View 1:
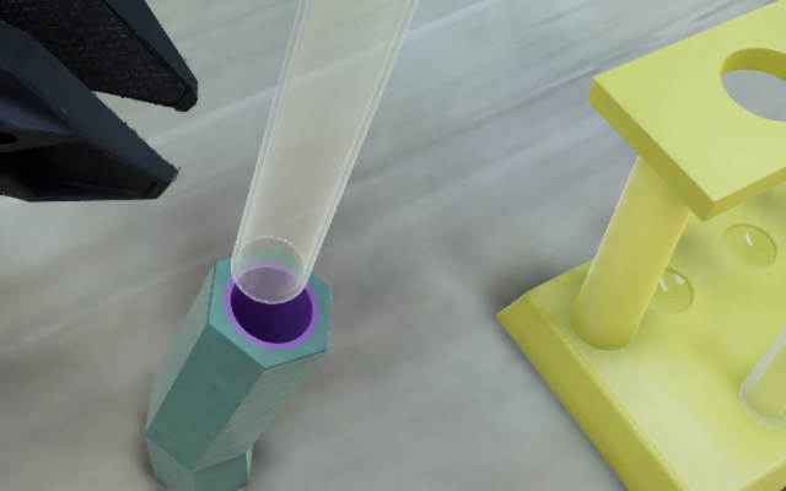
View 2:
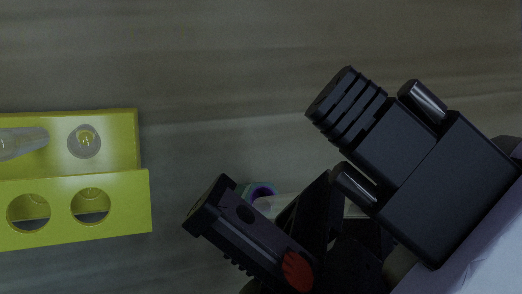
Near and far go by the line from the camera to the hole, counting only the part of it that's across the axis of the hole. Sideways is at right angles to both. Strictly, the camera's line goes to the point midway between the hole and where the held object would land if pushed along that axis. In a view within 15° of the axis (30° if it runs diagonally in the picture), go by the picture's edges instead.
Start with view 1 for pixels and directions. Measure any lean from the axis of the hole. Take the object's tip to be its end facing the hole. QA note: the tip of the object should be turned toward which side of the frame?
Left

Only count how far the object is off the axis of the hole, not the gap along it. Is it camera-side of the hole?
No.

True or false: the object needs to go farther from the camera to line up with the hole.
False

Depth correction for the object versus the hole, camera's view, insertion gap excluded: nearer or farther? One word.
nearer

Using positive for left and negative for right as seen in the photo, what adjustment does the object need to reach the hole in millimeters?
-4 mm

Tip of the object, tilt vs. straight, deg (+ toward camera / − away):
-8°

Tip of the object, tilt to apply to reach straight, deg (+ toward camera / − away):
8°

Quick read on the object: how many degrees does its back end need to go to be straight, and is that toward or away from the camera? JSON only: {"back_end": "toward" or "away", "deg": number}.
{"back_end": "away", "deg": 8}
